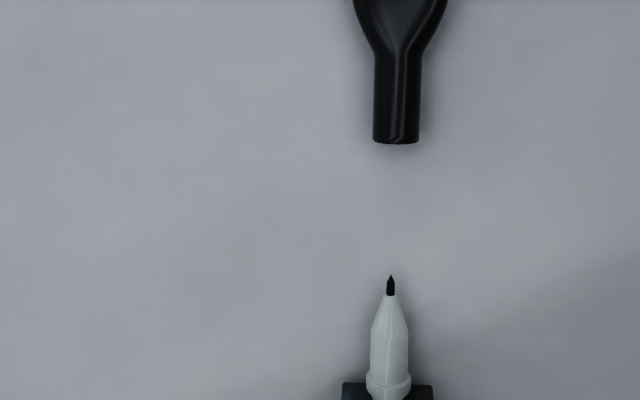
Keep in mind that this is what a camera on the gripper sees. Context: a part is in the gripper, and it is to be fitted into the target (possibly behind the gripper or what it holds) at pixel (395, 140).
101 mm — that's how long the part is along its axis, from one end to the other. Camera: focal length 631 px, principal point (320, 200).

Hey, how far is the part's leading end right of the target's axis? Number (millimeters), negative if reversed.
-0.2
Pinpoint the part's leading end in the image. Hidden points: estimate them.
(390, 273)
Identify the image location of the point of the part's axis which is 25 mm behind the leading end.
(388, 373)
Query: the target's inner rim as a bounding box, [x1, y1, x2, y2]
[375, 137, 416, 144]
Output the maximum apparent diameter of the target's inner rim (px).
41 px
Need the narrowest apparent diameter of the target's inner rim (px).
6 px
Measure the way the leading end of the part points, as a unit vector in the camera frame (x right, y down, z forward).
[-0.01, -0.97, -0.24]
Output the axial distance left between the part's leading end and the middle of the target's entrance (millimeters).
30.4 mm
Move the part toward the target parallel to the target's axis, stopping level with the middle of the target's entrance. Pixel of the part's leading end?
(394, 140)
